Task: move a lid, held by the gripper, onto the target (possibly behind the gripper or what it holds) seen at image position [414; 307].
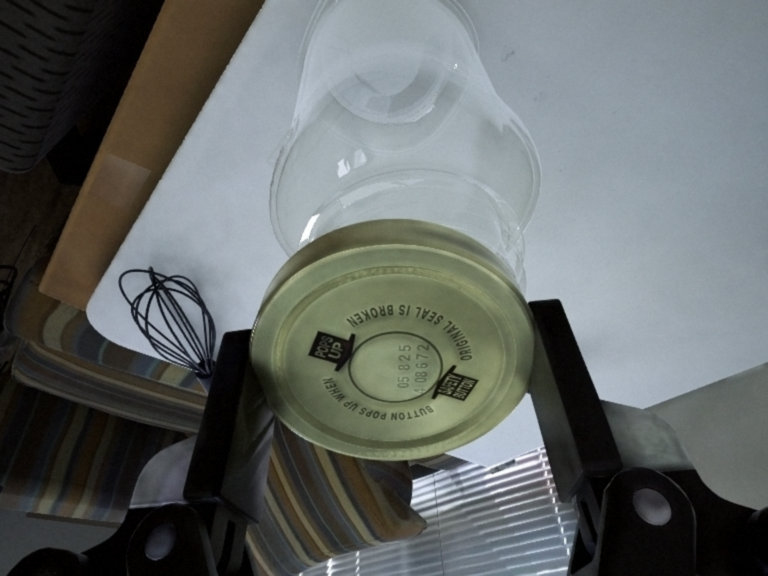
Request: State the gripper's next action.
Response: Tilt the lid's back end 16 degrees away from the viewer, pivoting on its leading end. Shift the lid 6.4 mm to the right. Then slide it straight on.
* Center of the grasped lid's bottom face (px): [392, 341]
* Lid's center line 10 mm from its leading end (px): [394, 368]
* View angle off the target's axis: 51 degrees
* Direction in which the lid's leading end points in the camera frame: [-0.01, -0.53, 0.85]
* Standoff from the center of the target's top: 10.3 mm
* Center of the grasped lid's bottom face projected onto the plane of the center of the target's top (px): [390, 309]
